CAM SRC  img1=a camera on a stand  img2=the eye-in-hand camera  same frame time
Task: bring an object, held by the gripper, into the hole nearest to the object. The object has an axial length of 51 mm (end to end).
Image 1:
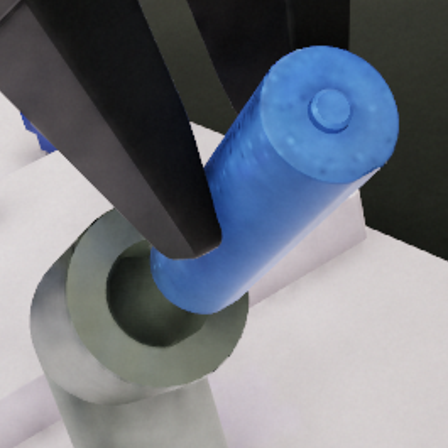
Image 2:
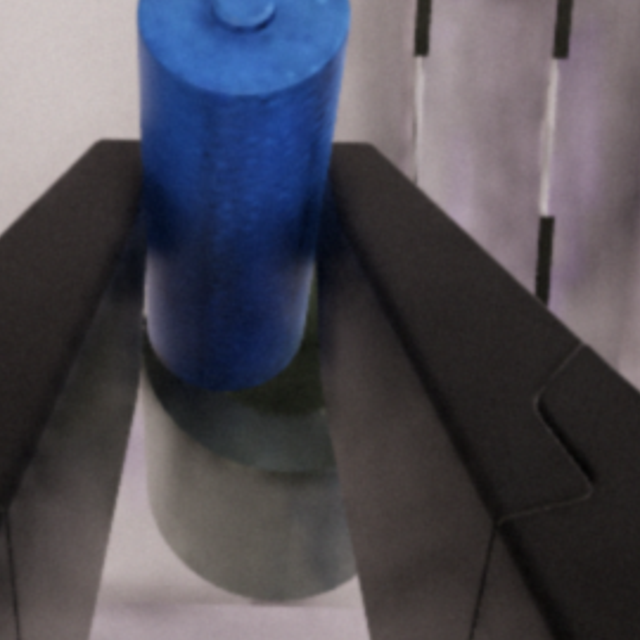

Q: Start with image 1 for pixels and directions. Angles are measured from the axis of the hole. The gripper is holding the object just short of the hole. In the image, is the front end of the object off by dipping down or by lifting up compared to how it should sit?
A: down
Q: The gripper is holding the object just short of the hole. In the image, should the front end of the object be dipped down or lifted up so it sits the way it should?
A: up
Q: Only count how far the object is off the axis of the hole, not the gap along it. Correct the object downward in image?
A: Yes
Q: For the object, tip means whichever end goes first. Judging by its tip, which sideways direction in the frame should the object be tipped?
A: Left
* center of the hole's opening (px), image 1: (159, 292)
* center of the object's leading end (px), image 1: (199, 265)
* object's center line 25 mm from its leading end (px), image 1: (254, 202)
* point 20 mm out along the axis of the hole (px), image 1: (205, 263)
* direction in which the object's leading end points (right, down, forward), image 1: [-0.17, 0.25, 0.95]
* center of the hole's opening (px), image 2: (284, 341)
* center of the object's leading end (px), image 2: (224, 322)
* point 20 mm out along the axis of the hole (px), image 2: (294, 220)
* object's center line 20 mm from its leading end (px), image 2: (229, 219)
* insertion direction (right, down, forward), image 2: [0.03, 0.64, 0.77]
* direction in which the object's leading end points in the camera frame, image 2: [0.03, 0.55, 0.84]
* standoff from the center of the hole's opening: 4.1 mm
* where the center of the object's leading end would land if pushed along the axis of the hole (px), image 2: (224, 345)
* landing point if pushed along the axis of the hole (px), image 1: (190, 270)
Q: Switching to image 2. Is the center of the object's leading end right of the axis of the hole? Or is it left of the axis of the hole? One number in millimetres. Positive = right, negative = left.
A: -5.7
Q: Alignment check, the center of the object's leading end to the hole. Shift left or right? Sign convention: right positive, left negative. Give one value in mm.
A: 5.7
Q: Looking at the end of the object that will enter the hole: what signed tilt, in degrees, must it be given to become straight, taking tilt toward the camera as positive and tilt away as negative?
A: 6°
